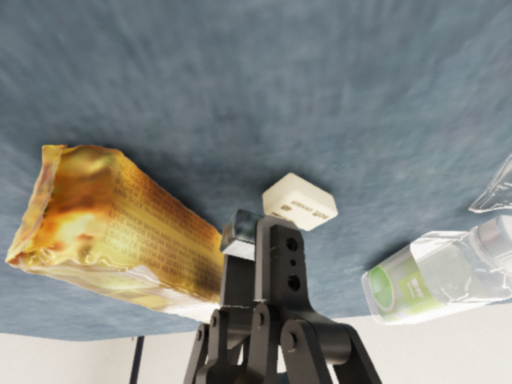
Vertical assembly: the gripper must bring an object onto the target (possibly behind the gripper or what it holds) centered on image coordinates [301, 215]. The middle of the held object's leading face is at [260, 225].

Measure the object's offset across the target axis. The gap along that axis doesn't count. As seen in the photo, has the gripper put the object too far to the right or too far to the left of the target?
It has put it too far to the left.
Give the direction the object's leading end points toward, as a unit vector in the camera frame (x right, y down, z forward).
[0.11, -0.83, 0.55]
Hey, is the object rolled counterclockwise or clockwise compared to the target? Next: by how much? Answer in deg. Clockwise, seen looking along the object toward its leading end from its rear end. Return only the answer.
counterclockwise, 15°
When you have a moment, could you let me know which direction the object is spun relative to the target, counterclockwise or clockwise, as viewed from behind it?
Counterclockwise
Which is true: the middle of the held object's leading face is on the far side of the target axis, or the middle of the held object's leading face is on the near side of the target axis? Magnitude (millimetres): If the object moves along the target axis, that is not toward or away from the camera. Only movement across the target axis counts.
near side, 8.1 mm
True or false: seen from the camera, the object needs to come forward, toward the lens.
False
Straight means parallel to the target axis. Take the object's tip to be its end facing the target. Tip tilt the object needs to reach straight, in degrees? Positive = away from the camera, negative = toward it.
+3°
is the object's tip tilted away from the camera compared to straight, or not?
no
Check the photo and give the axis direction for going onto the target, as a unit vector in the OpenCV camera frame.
[-0.05, -0.79, 0.61]
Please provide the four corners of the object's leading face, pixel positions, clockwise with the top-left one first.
[239, 206], [300, 225], [276, 240], [223, 225]
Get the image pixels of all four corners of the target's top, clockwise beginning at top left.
[263, 214], [294, 192], [339, 215], [307, 232]
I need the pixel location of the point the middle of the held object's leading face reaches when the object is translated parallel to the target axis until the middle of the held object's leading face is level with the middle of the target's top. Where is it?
[259, 212]
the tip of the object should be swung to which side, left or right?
left
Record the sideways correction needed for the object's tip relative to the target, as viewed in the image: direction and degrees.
Left, 10°
